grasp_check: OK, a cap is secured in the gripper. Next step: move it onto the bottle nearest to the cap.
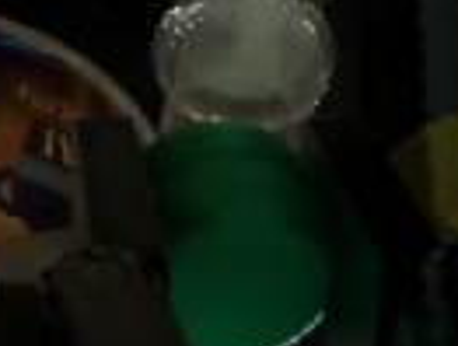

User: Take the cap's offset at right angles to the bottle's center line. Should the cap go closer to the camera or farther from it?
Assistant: Closer

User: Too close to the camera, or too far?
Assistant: Too far.
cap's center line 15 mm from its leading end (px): [229, 273]
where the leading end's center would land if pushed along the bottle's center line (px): [219, 131]
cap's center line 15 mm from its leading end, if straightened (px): [201, 278]
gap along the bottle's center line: 14 mm

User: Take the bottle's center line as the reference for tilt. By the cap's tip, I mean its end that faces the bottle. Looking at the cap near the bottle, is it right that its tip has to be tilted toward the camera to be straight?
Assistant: Yes

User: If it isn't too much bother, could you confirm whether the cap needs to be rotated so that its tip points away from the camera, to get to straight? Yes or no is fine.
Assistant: No

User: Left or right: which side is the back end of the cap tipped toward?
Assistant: Right
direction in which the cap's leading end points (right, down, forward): [-0.03, -0.56, 0.83]
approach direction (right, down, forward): [0.20, -0.60, 0.77]
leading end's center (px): [211, 197]
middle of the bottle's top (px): [234, 127]
